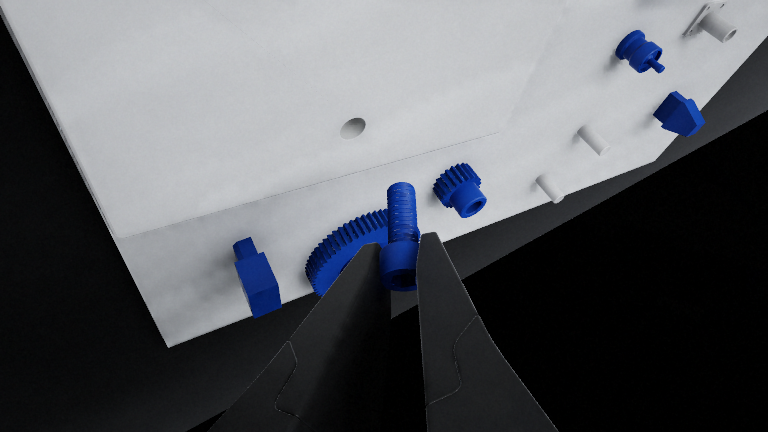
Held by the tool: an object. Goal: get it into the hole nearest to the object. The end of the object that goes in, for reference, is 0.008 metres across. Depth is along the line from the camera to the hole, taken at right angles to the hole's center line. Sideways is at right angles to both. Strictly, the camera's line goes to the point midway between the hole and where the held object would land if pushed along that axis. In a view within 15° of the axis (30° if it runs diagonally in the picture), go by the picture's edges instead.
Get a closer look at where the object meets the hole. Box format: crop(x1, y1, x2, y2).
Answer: crop(280, 80, 520, 320)
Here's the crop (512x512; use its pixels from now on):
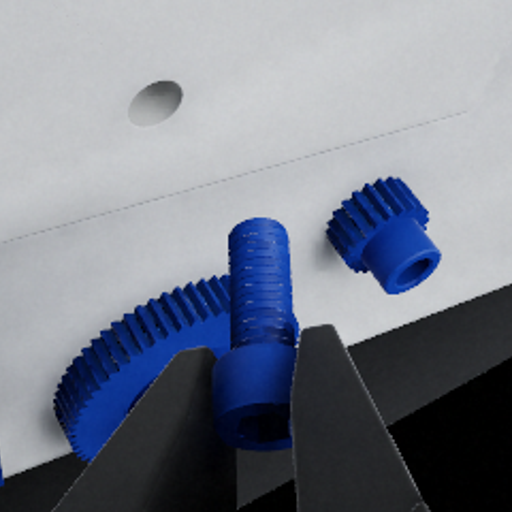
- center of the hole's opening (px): (155, 105)
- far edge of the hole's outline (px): (166, 120)
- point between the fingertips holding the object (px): (272, 351)
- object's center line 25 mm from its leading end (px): (265, 404)
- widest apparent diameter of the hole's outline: 59 px
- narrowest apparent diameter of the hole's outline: 38 px
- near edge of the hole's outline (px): (144, 88)
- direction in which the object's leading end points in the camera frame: [-0.01, -0.82, 0.58]
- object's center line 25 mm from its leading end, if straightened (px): (360, 386)
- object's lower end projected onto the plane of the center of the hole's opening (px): (153, 81)

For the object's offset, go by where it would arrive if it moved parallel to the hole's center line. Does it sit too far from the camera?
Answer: No.

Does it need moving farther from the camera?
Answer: Yes.

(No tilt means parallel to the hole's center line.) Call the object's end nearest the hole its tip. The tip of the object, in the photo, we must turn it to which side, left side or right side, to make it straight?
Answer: left

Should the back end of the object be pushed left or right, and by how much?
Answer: Right, 24.5°

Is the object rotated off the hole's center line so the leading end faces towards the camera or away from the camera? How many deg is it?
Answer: away, 13.2°
